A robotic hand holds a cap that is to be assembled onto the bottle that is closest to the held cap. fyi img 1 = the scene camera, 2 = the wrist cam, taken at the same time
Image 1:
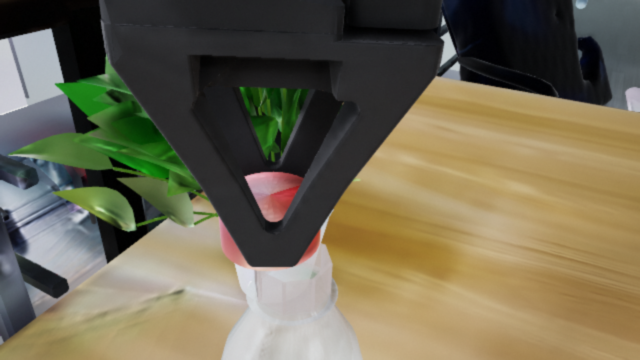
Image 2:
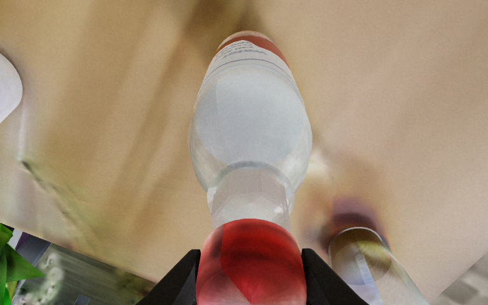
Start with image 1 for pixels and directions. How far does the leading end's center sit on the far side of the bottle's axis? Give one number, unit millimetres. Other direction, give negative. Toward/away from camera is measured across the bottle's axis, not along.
0.0
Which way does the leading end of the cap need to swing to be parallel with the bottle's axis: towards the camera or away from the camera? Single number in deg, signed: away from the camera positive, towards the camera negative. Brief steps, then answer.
If it were straight, the cap would be seen about 53° from end-on
It's seen about 53° from end-on
Its tail end leans 53 - 53 = 0°
So: 0
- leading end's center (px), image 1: (271, 238)
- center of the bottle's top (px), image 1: (292, 257)
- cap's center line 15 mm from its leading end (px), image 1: (270, 200)
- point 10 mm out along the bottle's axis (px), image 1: (292, 234)
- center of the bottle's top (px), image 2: (250, 225)
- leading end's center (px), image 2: (251, 259)
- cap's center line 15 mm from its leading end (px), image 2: (251, 297)
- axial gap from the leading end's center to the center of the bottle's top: 8.1 mm
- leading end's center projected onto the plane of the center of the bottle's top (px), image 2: (250, 242)
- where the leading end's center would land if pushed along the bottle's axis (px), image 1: (271, 258)
